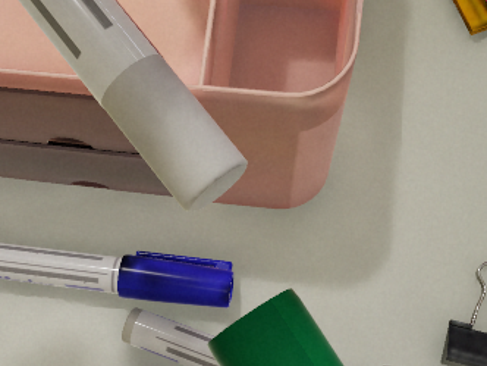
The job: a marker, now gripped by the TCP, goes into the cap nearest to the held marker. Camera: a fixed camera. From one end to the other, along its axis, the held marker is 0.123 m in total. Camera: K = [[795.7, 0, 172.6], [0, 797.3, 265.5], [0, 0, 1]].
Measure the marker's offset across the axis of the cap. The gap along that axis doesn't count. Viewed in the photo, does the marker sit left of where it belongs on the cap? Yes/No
No
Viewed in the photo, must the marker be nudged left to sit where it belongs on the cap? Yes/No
Yes
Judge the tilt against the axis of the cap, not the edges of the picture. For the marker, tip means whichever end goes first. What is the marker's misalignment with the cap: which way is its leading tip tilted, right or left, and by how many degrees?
Right, 4 degrees
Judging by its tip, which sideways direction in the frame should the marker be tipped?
Left
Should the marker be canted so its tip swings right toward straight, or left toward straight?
Left
